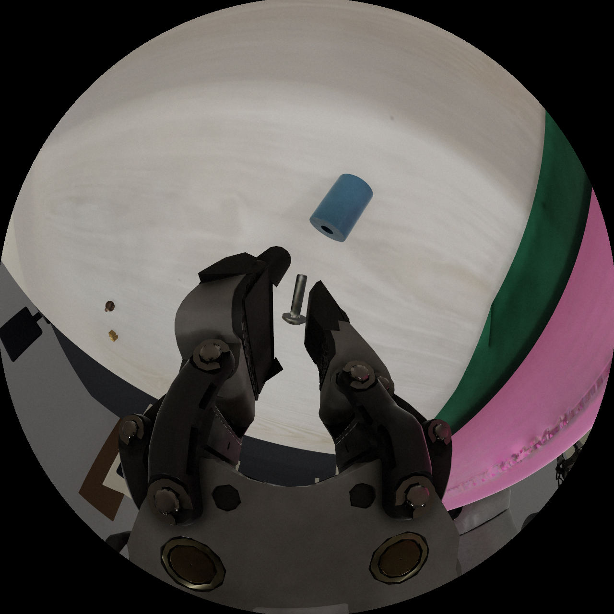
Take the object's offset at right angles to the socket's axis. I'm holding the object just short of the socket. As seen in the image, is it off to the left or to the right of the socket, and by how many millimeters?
To the right, 1.6 mm
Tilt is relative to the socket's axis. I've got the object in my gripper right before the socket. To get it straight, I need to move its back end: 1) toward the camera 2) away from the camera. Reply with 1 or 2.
1
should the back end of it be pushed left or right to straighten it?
left
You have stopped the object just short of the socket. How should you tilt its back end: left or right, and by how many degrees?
Left, 22°
